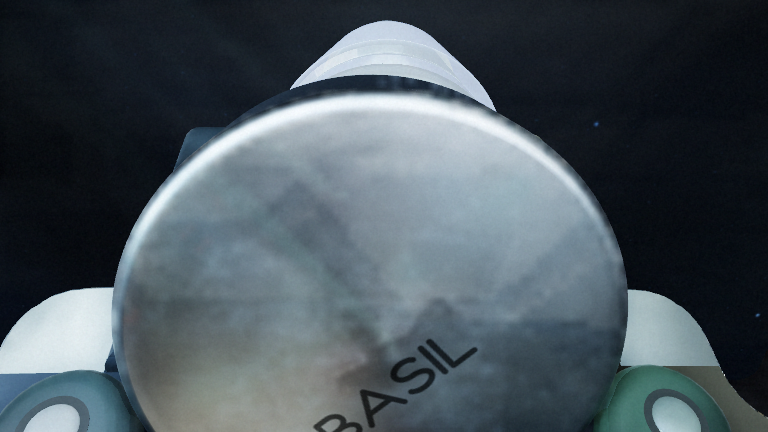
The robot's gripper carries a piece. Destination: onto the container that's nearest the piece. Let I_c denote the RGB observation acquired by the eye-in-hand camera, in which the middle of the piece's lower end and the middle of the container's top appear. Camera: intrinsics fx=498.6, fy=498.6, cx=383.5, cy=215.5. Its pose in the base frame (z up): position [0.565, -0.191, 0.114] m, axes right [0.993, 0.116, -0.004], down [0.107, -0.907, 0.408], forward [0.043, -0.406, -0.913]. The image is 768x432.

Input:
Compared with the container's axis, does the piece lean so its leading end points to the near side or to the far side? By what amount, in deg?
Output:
Far side, 4 deg

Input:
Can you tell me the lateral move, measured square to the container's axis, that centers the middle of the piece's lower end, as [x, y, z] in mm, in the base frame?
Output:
[1.5, 0.8, 0.0]
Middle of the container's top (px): (386, 190)

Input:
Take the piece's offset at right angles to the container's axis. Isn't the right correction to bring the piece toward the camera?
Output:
Yes

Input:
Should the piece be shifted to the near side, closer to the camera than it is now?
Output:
Yes
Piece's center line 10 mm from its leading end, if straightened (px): (369, 338)

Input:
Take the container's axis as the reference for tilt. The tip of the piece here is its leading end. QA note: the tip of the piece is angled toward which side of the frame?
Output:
Left
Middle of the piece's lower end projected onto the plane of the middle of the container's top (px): (376, 194)

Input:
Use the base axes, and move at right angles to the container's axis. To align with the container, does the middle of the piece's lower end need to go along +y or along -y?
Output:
+y
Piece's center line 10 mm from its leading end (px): (375, 333)
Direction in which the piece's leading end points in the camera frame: [-0.06, -0.35, 0.93]

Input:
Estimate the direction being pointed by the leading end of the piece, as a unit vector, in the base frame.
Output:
[-0.06, -0.07, -1.00]

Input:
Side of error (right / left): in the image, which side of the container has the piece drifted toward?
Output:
Left

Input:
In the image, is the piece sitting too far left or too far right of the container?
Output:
Left

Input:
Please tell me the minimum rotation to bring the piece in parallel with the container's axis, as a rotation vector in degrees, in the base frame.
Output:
[4, -3, 0]
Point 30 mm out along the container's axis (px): (386, 297)
